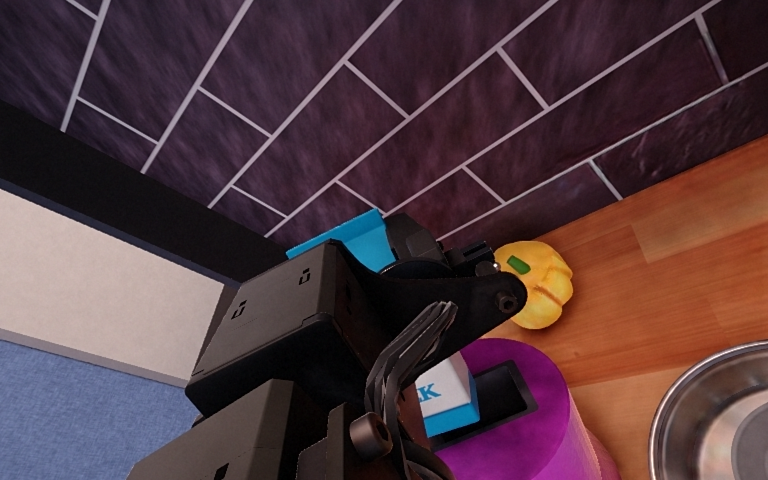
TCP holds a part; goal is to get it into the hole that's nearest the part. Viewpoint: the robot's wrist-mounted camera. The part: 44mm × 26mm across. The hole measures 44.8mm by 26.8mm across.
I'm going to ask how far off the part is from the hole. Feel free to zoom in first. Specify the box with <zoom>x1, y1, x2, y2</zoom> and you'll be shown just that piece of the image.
<zoom>250, 120, 610, 480</zoom>
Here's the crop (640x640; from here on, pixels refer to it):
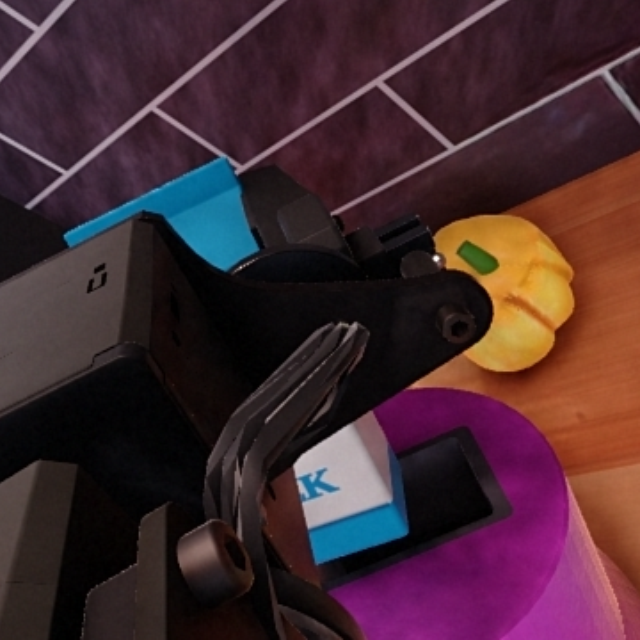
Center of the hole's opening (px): [391, 506]
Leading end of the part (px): [323, 526]
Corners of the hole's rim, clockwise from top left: [303, 500], [455, 435], [496, 513], [319, 585]
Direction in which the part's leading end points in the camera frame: [0.46, 0.87, 0.18]
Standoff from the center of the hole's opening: 5 mm
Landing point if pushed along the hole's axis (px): [332, 540]
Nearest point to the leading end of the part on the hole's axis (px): [384, 492]

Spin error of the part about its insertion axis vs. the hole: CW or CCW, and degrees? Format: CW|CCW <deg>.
CW 7

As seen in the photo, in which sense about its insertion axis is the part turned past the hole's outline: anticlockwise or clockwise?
clockwise

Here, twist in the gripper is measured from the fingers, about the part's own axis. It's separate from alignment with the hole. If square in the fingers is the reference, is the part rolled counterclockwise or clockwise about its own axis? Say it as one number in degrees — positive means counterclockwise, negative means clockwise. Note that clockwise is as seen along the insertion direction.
-9

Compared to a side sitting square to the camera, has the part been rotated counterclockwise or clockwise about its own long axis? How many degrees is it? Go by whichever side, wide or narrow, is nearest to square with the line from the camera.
Clockwise, 21°

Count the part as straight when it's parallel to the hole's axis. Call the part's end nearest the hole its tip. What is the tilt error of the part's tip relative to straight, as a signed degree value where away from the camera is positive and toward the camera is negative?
-11°

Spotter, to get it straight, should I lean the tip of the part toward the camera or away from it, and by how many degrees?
Away from the camera, 11°
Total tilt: 11°
